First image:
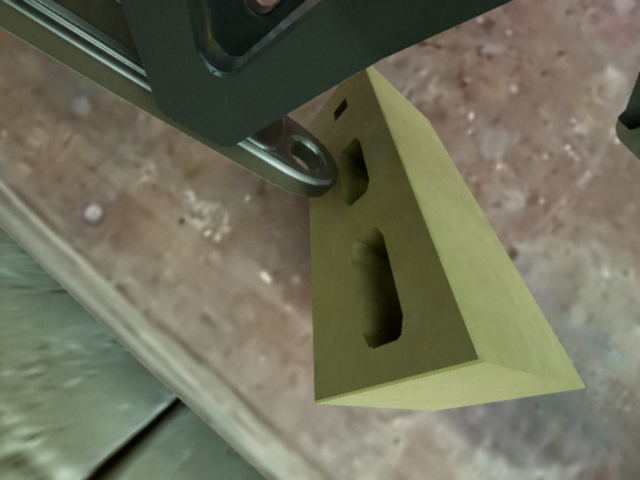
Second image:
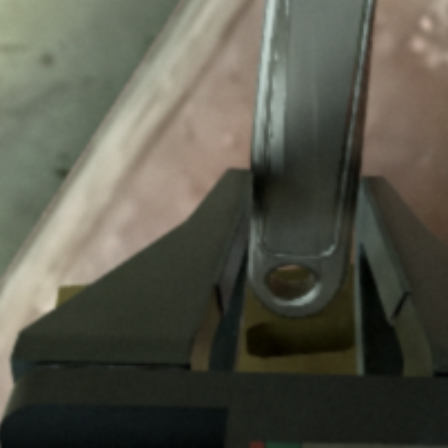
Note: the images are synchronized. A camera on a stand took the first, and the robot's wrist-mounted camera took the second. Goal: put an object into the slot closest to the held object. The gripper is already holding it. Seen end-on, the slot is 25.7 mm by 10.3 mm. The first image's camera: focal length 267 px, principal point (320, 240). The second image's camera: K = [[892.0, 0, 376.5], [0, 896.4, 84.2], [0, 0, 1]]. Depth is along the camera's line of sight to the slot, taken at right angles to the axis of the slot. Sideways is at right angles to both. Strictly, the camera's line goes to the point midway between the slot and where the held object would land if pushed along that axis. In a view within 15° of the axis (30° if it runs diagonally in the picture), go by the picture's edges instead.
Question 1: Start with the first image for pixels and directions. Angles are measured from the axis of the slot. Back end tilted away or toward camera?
away

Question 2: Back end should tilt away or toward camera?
toward

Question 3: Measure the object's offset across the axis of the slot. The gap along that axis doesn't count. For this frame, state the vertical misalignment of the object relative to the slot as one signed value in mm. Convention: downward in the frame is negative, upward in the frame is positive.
-5.5 mm

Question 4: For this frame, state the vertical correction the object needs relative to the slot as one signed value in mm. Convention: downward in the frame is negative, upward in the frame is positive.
+5.5 mm

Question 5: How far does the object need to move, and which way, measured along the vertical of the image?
5.5 mm toward the top

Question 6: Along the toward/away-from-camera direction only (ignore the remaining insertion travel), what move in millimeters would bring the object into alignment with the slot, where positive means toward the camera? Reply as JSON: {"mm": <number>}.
{"mm": 0.8}

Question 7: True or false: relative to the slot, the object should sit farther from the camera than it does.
False

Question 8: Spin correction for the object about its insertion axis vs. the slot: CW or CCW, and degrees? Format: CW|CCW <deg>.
CCW 5.0

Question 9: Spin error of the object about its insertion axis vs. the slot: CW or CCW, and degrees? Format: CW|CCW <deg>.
CW 5.0

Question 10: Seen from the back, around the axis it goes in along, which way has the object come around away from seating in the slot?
Clockwise
